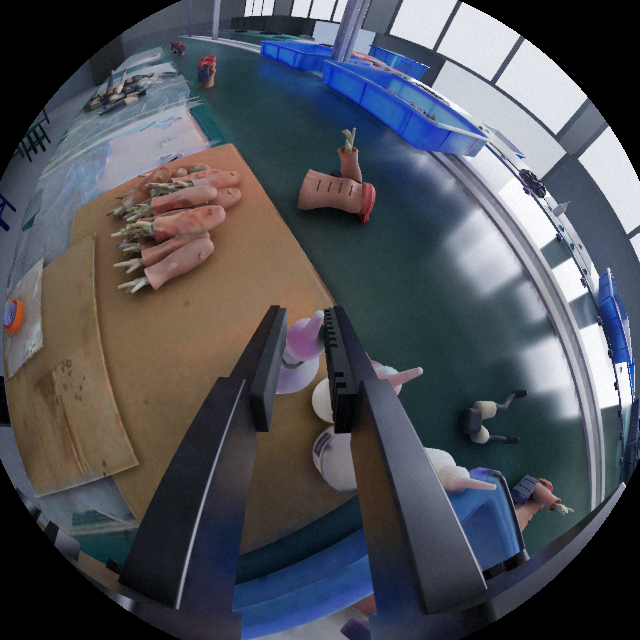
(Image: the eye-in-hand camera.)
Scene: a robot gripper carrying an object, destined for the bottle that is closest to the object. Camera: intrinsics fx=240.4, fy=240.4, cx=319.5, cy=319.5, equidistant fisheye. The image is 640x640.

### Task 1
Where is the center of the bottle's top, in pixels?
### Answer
(292, 353)
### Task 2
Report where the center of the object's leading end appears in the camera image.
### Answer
(304, 343)
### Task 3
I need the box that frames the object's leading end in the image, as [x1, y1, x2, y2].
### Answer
[285, 325, 323, 362]
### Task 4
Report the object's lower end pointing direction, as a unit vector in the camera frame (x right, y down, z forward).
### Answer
[-0.18, 0.34, 0.92]
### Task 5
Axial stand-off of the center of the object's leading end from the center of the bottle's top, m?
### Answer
Unclear from nearly end-on: about 0.0000 to 0.0100 m. A side view would help.
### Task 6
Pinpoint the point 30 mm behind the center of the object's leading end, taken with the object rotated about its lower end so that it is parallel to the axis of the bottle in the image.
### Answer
(317, 320)
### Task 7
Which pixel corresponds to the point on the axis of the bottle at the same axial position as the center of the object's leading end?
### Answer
(292, 352)
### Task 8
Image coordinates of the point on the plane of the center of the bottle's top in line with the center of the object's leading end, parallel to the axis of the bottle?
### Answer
(304, 344)
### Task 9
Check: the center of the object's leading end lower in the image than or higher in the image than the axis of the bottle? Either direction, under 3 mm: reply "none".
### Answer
Higher
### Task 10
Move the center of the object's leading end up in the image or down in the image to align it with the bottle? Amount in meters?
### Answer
Down, 0.0045 m
